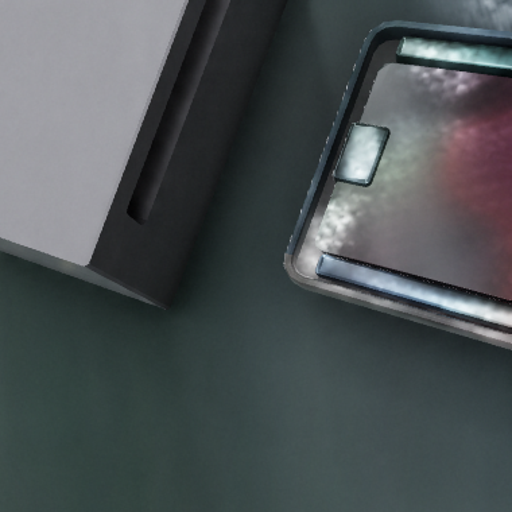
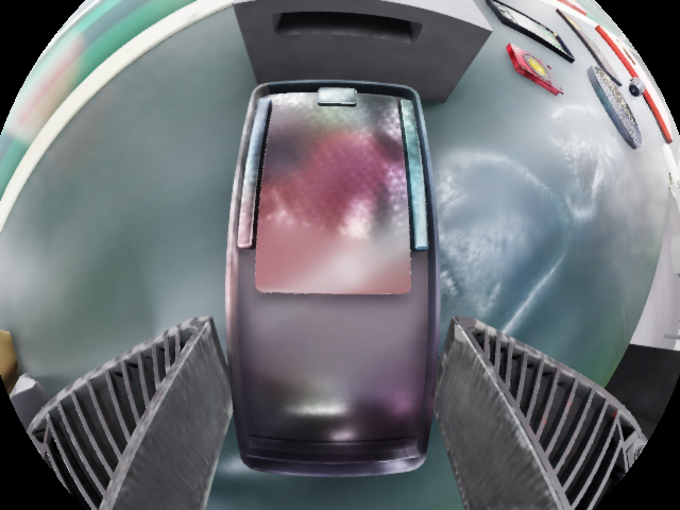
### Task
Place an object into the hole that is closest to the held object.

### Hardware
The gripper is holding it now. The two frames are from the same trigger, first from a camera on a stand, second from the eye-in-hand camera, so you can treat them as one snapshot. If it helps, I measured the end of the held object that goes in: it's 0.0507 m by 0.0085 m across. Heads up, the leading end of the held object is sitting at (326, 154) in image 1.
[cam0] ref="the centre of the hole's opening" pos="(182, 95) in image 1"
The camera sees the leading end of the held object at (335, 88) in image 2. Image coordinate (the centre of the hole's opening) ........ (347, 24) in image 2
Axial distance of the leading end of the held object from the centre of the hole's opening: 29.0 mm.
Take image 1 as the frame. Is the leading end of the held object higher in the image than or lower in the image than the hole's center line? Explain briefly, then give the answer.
Leading end at (326, 154), hole at (182, 95)
Gap along the axis ≈ 29.0 mm
Pushed straight in, it lands at (187, 124)
Its miss has a component of 27.3 px down in the image
Scale that way ≈ 5.19 px/mm
Offset = 27.3 / 5.19 = 5.3 mm
Answer: lower
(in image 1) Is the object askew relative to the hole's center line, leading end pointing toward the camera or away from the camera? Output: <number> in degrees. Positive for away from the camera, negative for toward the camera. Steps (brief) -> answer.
If it were straight, the object would be seen about 79° from end-on
It's seen about 77° from end-on
Its rear end leans 79 - 77 = 2° toward the camera, so its leading end points away from the camera
Answer: +2
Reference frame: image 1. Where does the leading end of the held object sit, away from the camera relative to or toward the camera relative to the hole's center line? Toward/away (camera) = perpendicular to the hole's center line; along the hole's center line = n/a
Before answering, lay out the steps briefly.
Image 1: leading end at (326, 154), hole at (182, 95)
Image 2: leading end at (335, 88), hole at (347, 24)
Let g be the gap along the axis, d the offset away from image 1's camera, and s the offset downward in image 1
s ≈ 5.3 mm
In image 1 it looks 28.9 mm out along the axis: 0.92 g + 0.39 d - 0.01 s = 28.9
In image 2 it looks 21.1 mm out along the axis: 0.52 g + 0.82 d + 0.22 s = 21.1
Solving: g = 28.9 mm, d = 6.0 mm
Answer: away
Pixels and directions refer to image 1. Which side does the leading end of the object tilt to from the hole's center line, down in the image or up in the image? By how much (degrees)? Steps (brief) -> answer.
Leading end at (326, 154)
20 mm back along its center line: (439, 177)
If it were straight, that would be at (438, 179)
The difference has a component of 1.7 px up in the image
At about 6.0 px/mm, that's 1.7 / 6.0 = 0.3 mm
Its rear end leans asin(0.3 / 20) = 1° that way, so its leading end points down in the image
Answer: down, 1 deg
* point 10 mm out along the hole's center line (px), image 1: (229, 104)
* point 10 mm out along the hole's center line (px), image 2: (347, 38)
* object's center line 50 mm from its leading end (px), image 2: (332, 246)
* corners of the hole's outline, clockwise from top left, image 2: (270, 13), (423, 24), (415, 44), (274, 35)
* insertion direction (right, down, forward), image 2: [0.02, -1.00, 0.09]
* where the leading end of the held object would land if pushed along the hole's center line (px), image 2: (337, 38)
